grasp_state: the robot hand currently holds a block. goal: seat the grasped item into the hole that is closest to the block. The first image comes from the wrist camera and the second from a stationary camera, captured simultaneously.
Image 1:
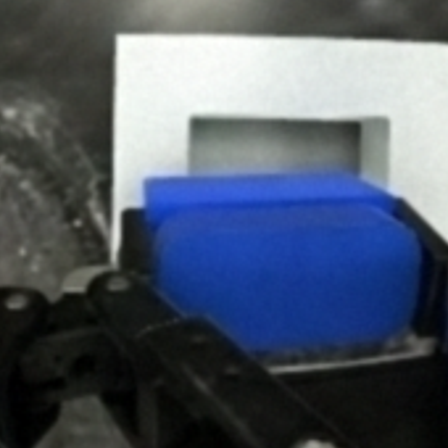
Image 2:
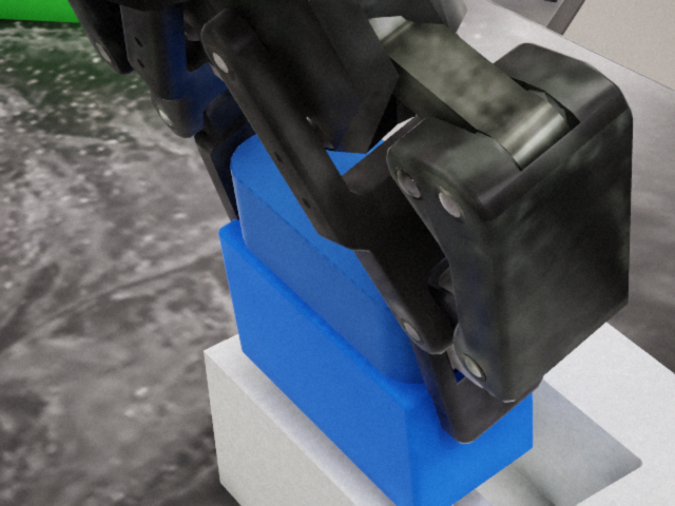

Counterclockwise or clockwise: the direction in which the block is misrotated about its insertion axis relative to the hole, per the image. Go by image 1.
counterclockwise
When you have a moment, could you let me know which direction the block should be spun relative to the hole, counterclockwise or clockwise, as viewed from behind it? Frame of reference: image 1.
Clockwise
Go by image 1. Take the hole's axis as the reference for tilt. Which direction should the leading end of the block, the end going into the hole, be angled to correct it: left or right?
right
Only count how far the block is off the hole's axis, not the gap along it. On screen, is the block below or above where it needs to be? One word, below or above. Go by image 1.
below
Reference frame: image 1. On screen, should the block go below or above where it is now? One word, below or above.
above
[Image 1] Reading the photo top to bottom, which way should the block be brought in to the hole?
Toward the top
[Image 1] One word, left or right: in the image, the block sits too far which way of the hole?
left
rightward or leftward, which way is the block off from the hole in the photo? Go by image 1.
leftward
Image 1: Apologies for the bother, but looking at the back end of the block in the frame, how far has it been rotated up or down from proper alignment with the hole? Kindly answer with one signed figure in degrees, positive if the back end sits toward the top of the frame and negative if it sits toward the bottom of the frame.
-7°
